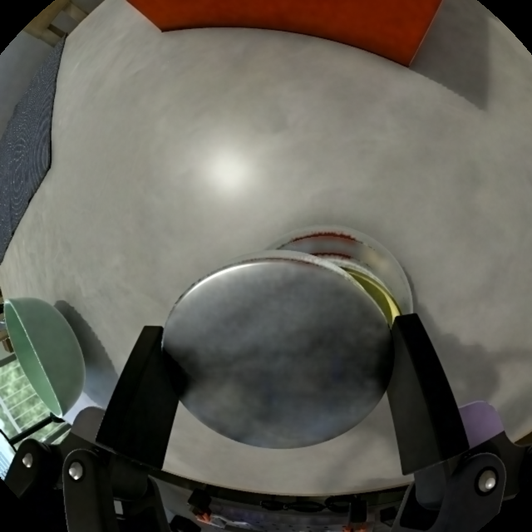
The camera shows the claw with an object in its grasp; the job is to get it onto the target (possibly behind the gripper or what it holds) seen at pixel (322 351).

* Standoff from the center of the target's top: 8.5 mm
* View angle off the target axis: 30.9°
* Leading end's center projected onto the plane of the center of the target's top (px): [282, 342]

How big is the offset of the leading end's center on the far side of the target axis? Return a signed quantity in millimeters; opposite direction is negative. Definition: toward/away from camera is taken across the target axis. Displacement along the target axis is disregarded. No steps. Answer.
-0.5
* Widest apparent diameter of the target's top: 167 px
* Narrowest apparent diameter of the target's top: 146 px
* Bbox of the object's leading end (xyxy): [178, 250, 381, 423]
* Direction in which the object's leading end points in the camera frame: [0.11, -0.19, 0.98]
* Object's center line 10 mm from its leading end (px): [274, 375]
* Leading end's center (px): [277, 355]

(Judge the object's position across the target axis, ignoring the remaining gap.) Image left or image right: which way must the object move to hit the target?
Image right

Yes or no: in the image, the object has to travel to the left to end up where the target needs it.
No

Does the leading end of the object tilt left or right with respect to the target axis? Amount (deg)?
Left, 7.9°
